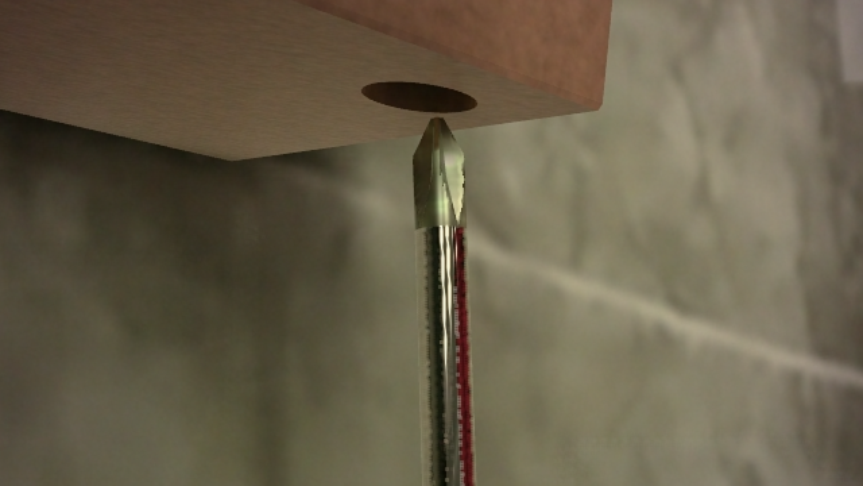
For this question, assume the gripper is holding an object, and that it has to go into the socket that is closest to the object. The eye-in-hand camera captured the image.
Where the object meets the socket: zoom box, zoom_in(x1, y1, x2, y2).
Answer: zoom_in(280, 0, 740, 460)
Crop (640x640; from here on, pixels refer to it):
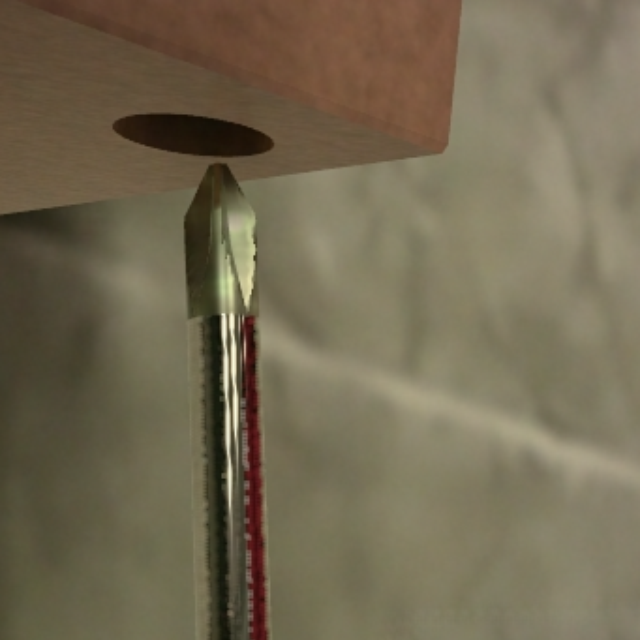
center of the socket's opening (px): x=193, y=136
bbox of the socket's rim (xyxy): [112, 113, 274, 156]
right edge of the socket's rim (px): x=274, y=145
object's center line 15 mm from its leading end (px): x=226, y=407
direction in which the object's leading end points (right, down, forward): [-0.03, -0.99, 0.16]
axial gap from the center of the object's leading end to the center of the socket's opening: 1.1 mm
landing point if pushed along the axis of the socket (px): x=220, y=147
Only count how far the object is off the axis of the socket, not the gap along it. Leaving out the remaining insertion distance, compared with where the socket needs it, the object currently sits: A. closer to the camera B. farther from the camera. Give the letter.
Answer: B
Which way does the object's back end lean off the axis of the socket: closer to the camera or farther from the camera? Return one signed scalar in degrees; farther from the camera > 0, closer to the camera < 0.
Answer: -4
